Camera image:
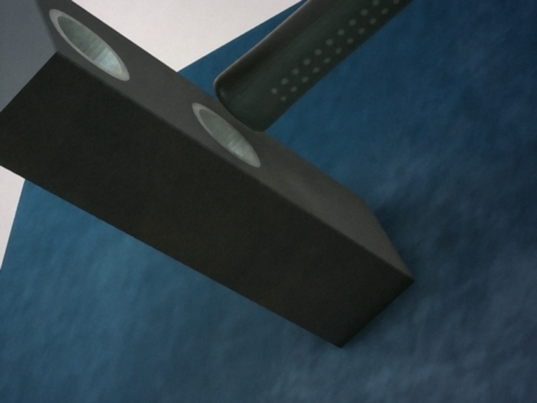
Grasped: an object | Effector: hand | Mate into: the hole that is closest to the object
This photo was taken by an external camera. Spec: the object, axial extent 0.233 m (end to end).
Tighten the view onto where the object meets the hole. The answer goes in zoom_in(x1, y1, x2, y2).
zoom_in(110, 0, 410, 300)
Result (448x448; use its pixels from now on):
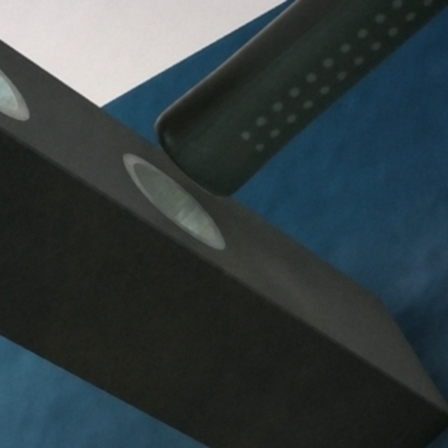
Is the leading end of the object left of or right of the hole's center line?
left
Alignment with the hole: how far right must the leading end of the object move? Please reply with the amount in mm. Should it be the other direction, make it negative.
4
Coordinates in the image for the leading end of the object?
x=186, y=163
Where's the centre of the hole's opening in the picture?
x=174, y=201
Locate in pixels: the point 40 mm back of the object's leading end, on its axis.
x=328, y=41
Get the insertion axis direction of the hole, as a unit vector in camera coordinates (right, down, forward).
[-0.69, 0.67, 0.26]
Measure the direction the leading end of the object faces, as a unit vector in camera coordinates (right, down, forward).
[-0.74, 0.62, 0.26]
